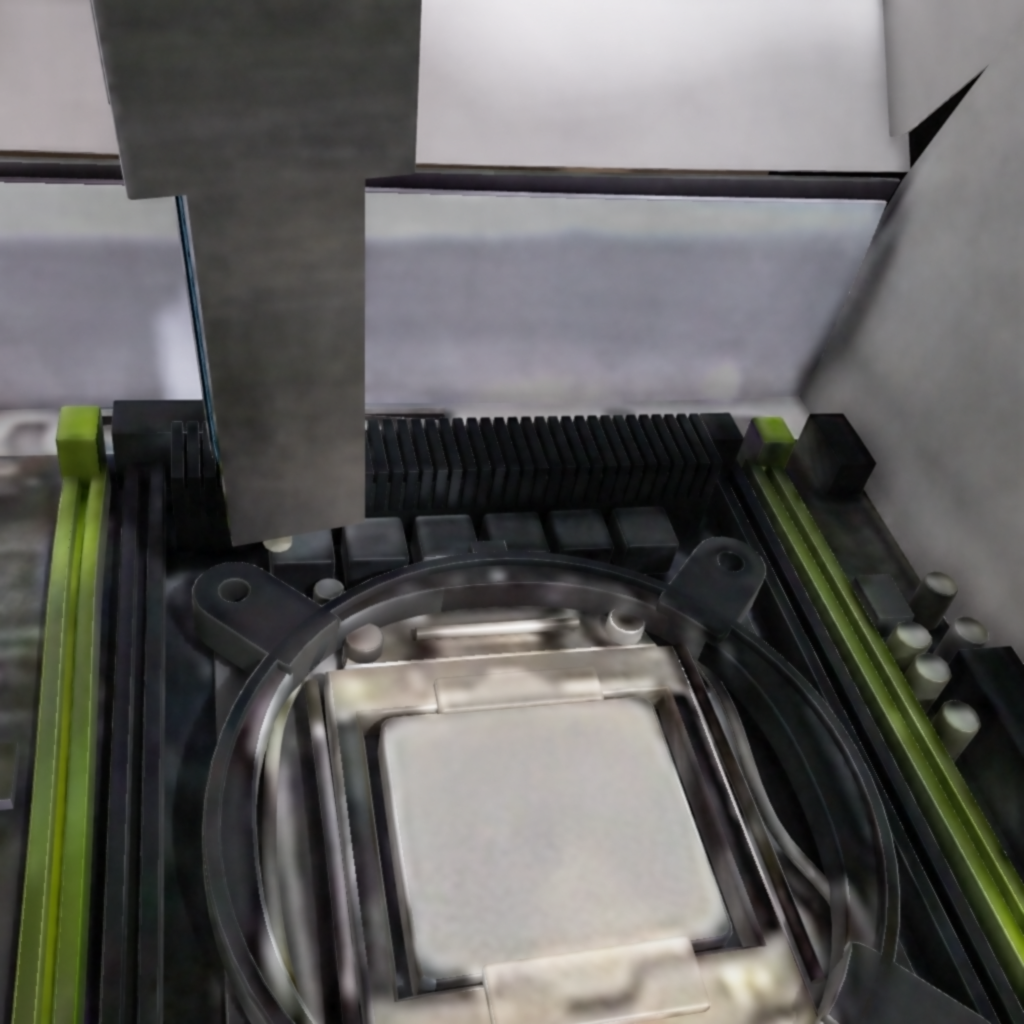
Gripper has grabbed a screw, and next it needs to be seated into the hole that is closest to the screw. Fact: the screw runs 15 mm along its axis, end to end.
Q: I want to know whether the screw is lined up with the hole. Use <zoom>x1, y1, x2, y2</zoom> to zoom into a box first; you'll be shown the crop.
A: <zoom>190, 490, 350, 650</zoom>
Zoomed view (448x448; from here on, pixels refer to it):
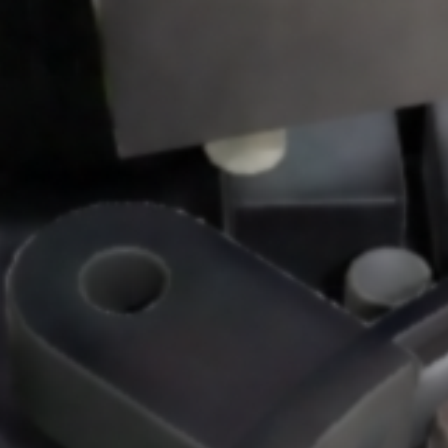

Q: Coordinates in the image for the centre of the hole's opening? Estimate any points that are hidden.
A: (124, 280)

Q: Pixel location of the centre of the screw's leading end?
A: (245, 150)

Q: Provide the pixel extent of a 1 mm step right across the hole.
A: 19.9

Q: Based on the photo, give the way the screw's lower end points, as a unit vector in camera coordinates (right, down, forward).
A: [-0.16, 0.71, 0.69]

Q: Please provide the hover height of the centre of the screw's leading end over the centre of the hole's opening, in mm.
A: 10.0 mm

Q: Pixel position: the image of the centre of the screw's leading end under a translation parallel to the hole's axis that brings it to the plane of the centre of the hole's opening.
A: (243, 284)

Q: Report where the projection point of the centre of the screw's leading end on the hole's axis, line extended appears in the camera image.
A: (121, 145)
